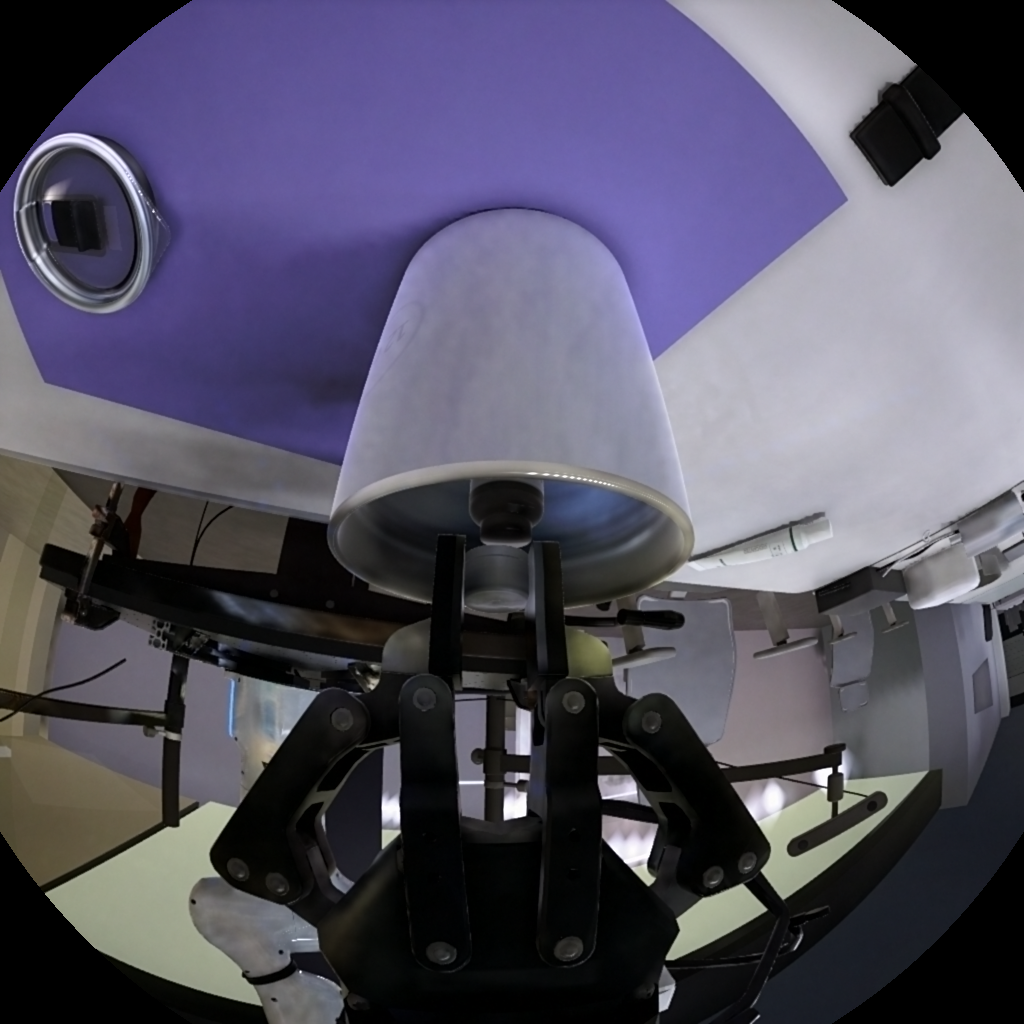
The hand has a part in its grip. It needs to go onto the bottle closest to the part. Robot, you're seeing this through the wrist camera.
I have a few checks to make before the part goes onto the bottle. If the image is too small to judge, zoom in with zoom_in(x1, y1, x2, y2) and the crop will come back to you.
zoom_in(460, 480, 590, 610)
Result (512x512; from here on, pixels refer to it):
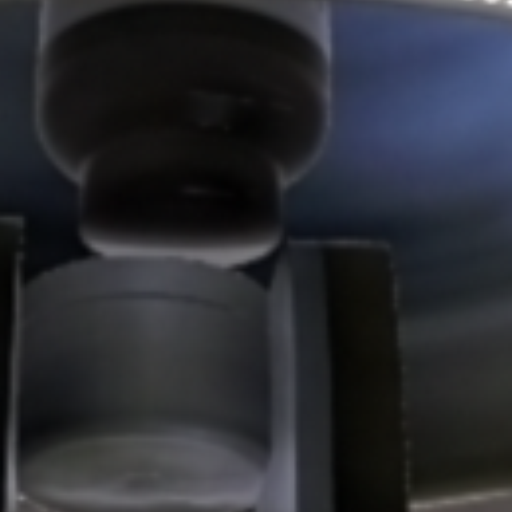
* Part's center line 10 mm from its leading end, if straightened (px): (140, 444)
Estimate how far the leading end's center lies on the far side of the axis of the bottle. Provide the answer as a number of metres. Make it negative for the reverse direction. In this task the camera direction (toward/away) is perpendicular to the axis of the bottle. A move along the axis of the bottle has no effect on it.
0.000
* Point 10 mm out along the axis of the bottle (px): (178, 352)
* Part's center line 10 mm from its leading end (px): (142, 439)
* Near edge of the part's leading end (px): (144, 251)
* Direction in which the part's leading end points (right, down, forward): [-0.01, -0.83, 0.56]
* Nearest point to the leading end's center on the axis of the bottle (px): (178, 319)
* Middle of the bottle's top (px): (180, 232)
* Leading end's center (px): (144, 319)
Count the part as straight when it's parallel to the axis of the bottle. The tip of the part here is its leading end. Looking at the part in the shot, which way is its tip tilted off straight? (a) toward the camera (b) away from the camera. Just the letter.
b
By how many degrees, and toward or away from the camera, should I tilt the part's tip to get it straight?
7 degrees, toward the camera.
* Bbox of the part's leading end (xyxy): [6, 251, 282, 378]
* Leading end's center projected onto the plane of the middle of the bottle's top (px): (146, 232)
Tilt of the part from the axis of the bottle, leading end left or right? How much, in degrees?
1° left
